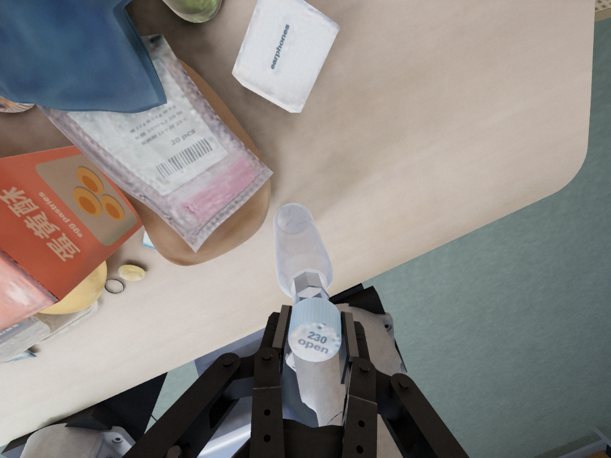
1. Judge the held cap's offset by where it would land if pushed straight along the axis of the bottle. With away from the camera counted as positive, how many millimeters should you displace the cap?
3.4 mm
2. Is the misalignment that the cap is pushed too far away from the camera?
No
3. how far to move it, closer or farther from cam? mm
farther, 3.4 mm
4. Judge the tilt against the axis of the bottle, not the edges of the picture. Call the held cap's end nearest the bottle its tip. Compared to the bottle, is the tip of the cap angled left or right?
Right.
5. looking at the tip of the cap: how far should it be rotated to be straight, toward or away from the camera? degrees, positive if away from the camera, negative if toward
-4.9°
